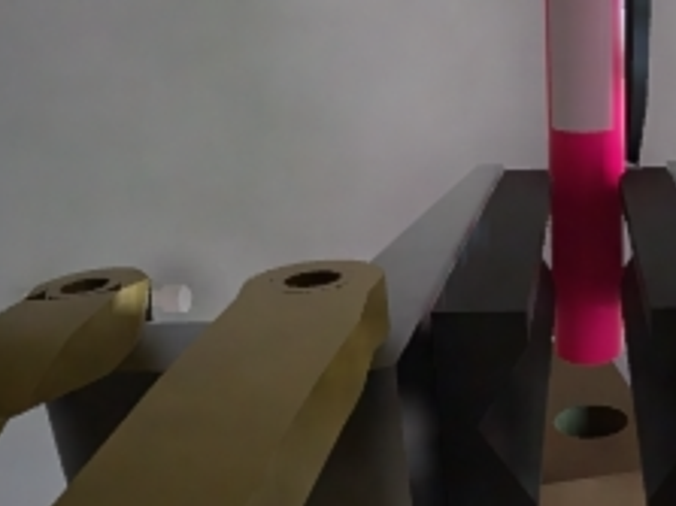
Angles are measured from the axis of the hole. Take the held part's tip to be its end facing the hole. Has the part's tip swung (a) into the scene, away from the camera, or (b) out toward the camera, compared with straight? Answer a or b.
a

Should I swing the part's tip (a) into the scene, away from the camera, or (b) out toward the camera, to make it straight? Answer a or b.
b
